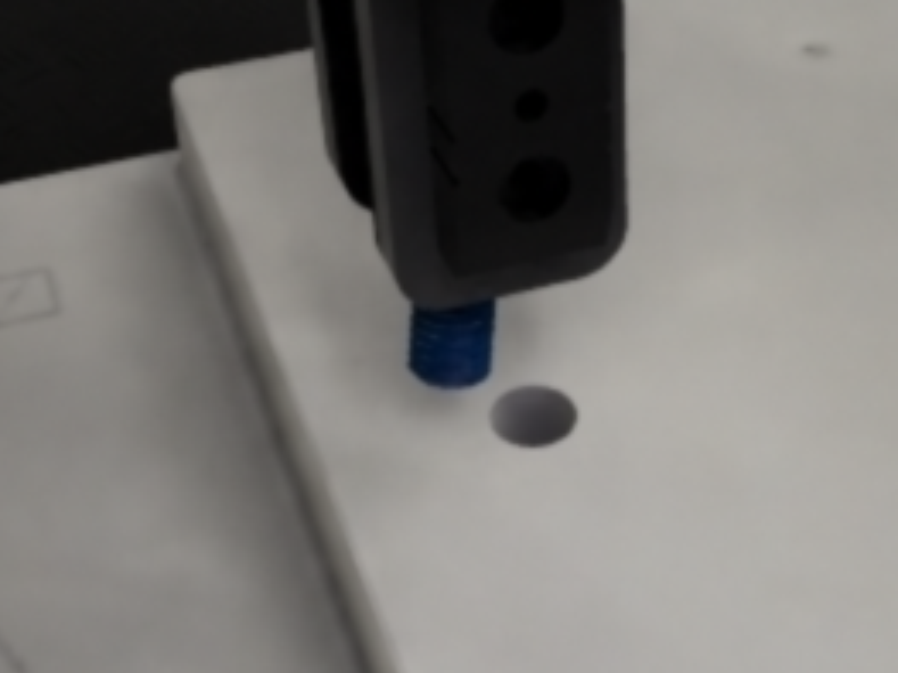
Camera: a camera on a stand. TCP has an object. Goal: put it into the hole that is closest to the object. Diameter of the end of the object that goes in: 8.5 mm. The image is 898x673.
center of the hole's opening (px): x=532, y=414
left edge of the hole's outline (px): x=489, y=416
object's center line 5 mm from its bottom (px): x=451, y=325
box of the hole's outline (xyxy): [489, 386, 575, 445]
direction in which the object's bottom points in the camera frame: [-0.09, 0.88, 0.47]
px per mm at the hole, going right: 9.6
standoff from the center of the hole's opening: 10 mm
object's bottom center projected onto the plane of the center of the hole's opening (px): x=452, y=436

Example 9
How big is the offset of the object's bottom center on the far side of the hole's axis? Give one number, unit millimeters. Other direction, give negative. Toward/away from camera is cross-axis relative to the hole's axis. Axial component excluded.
-3

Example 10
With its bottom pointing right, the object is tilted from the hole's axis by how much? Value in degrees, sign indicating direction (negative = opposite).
-4.2

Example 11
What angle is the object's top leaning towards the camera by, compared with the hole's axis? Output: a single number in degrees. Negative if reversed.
-10.9

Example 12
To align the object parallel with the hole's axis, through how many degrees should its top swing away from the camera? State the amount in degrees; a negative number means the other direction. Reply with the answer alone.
-10.9
